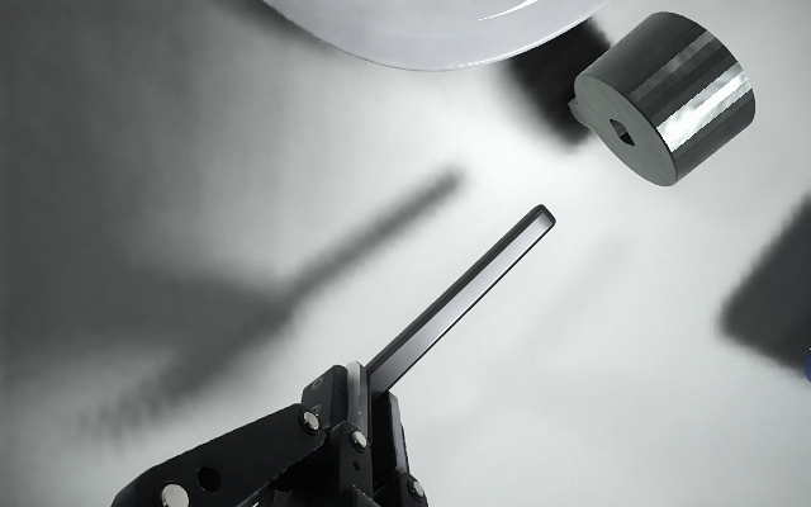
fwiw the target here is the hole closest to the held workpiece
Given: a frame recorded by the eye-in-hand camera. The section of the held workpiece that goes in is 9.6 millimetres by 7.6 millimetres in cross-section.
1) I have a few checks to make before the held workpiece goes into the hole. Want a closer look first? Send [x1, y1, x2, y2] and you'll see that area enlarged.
[440, 50, 730, 340]
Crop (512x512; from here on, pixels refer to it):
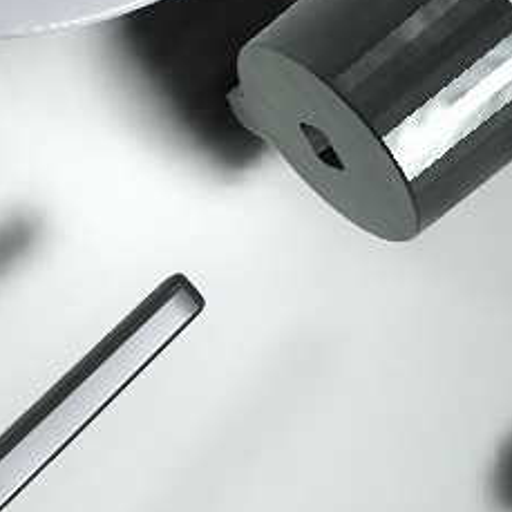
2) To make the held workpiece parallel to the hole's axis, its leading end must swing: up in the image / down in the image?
down
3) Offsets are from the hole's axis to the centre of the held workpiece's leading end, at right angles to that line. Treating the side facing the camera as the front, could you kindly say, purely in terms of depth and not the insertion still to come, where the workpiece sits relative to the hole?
In front of it
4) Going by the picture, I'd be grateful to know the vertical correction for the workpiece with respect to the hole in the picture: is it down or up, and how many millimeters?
Up, 5.3 mm
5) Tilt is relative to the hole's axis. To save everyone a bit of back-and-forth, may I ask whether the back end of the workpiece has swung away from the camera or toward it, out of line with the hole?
Toward
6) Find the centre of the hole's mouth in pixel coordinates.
[321, 146]
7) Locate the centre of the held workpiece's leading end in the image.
[192, 286]
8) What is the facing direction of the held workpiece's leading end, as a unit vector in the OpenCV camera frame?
[0.72, -0.69, 0.03]
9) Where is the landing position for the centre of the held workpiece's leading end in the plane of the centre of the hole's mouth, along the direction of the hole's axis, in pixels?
[343, 163]
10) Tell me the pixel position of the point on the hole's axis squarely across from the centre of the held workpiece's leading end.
[174, 267]
